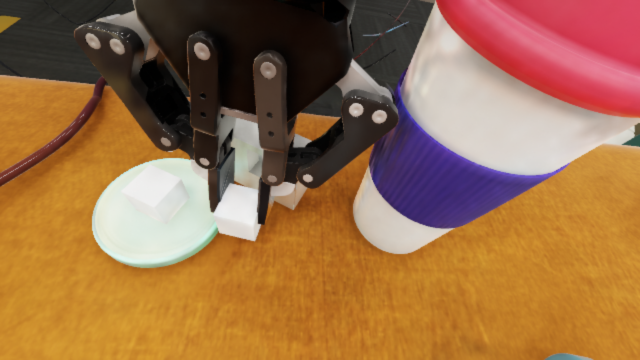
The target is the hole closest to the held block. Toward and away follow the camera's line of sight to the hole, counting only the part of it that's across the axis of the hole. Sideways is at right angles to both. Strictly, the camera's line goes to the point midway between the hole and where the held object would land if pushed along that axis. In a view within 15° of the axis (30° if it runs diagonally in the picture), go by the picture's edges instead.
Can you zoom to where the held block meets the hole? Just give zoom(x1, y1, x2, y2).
zoom(200, 120, 330, 250)
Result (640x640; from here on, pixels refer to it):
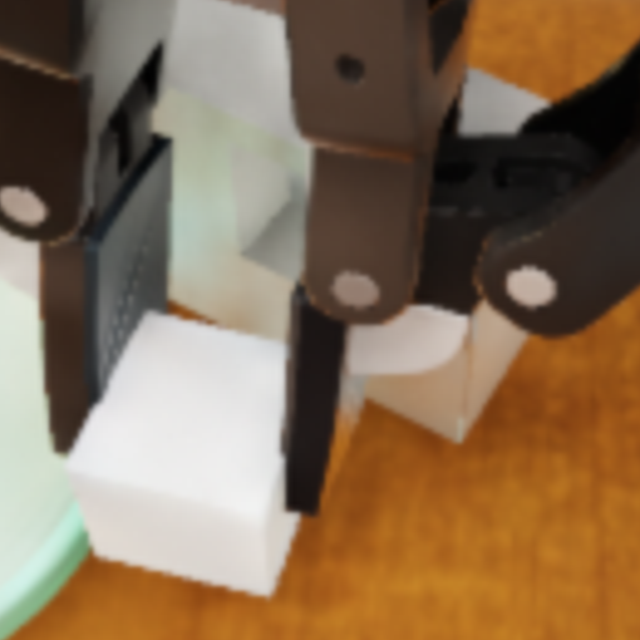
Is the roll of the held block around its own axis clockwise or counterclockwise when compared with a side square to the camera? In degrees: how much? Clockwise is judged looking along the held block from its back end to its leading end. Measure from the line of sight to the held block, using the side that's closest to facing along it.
Counterclockwise, 15°
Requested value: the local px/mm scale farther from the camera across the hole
3.7
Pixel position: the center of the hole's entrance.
x=310, y=237
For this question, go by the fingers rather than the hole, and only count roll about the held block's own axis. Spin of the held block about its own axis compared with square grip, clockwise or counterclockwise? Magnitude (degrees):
Counterclockwise, 2°
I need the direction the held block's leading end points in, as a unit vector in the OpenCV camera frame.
[0.18, -0.77, 0.61]
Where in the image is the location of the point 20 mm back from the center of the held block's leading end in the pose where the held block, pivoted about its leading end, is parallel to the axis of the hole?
x=150, y=494
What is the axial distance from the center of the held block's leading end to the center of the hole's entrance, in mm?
22 mm
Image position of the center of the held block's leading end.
x=239, y=380
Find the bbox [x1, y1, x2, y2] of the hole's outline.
[228, 141, 391, 325]
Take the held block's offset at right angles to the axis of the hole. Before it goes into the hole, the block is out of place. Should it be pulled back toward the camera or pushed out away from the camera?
Pulled back
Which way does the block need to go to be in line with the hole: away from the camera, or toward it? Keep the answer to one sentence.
It needs to go toward the camera.
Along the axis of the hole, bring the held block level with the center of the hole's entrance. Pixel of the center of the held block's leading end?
x=324, y=272
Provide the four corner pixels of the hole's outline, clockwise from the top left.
x=228, y=141, x=391, y=216, x=386, y=325, x=239, y=256
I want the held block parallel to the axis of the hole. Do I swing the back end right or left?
Left
